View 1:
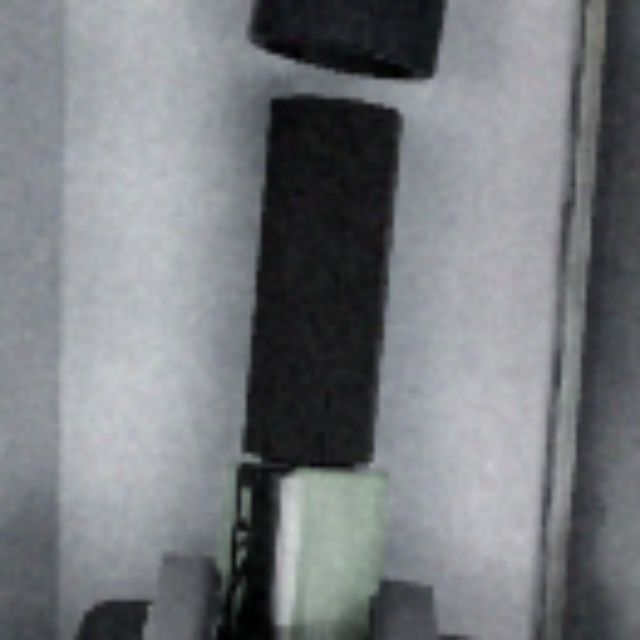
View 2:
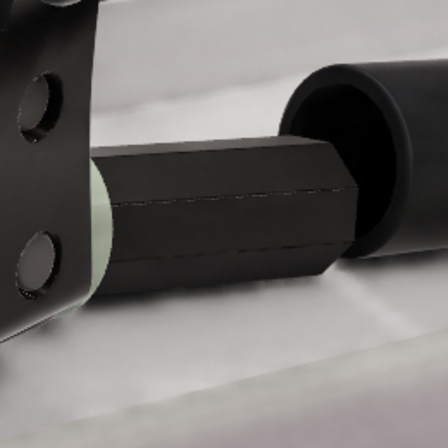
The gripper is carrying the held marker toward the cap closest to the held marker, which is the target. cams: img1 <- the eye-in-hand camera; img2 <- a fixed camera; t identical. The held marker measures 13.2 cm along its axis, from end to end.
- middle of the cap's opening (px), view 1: [340, 60]
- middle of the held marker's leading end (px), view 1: [337, 108]
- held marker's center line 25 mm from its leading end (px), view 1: [317, 352]
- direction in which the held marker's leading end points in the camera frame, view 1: [0.09, -0.99, -0.08]
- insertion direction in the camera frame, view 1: [0.18, -0.98, -0.12]
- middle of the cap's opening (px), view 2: [340, 161]
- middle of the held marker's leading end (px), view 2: [305, 205]
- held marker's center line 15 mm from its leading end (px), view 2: [201, 212]
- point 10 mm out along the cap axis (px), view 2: [265, 168]
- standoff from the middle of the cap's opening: 4 mm
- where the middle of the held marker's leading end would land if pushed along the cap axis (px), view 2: [336, 202]
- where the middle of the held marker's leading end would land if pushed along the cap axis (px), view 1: [344, 66]
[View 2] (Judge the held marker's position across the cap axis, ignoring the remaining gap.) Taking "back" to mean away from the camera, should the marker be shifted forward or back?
forward
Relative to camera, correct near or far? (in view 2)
Near
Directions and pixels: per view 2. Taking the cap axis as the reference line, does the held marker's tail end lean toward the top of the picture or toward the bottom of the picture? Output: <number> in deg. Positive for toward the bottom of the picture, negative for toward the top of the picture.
-0.8
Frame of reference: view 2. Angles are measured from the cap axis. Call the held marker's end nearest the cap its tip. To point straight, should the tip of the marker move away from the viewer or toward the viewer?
toward
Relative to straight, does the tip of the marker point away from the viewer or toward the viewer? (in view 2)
away
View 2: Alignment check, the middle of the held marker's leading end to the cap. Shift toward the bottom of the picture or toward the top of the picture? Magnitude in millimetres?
4 mm up
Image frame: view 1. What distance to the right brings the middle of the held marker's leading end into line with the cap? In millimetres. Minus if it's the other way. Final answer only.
-1
